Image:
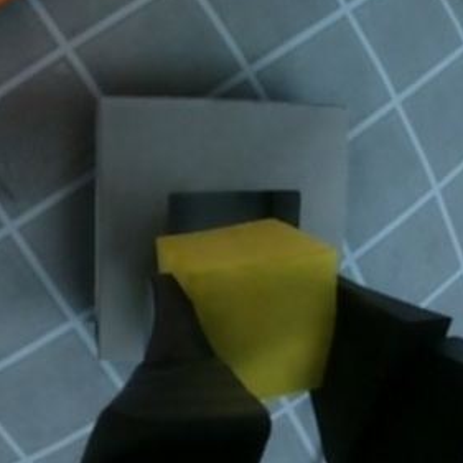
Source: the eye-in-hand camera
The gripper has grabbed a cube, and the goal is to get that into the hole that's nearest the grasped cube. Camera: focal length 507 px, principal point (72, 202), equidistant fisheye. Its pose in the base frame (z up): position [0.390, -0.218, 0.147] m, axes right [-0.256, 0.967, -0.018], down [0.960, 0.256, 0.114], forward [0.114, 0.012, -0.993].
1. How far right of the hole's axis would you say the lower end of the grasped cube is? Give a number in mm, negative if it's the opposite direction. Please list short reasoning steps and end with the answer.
Leading end at (219, 288), hole at (234, 261)
Gap along the axis ≈ 2.5 mm
Pushed straight in, it lands at (217, 285)
Its miss has a component of 15.2 px left
Scale that way ≈ 3.38 px/mm
Offset = 15.2 / 3.38 = 4.5 mm
Final answer: -4.5

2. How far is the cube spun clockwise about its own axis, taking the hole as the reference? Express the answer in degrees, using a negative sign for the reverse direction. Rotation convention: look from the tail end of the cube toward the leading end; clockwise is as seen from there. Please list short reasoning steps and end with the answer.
Across its leading end, its midline runs from (159, 296) to (275, 278)
Matched to the hole, that would run from (159, 290) to (275, 285)
So it's rolled about 7° counterclockwise
Final answer: -7

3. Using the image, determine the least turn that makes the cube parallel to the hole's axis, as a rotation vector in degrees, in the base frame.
[2, -1, 0]

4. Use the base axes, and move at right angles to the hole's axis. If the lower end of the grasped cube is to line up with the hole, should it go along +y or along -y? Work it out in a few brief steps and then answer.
Move right ≈ 4.5 mm, along [-0.26, 0.97, 0.00]
Move down in the image ≈ -7.0 mm, along [0.97, 0.26, 0.00]
y: 4.5 × 0.97 + -7.0 × 0.26 = 2.5 mm
Final answer: +y

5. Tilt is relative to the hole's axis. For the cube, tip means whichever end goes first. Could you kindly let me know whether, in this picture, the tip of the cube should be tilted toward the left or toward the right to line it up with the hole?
The tip should be tilted toward the right.

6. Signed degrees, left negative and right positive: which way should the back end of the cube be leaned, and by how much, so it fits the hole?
-2°

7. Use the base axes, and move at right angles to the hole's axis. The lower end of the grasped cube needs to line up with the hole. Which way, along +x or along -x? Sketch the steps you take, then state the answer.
Move right ≈ 4.5 mm, along [-0.26, 0.97, 0.00]
Move down in the image ≈ -7.0 mm, along [0.97, 0.26, 0.00]
x: 4.5 × -0.26 + -7.0 × 0.97 = -8.0 mm
Final answer: -x

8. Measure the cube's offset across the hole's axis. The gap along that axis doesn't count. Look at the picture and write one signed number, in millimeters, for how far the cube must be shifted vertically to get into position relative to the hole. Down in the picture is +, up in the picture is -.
-7.0 mm

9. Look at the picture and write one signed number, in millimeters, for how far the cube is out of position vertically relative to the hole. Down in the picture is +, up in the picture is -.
+7.0 mm
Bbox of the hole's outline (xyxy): [162, 189, 301, 330]
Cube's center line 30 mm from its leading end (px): (257, 327)
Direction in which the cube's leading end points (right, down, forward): [-0.01, -0.14, 0.99]
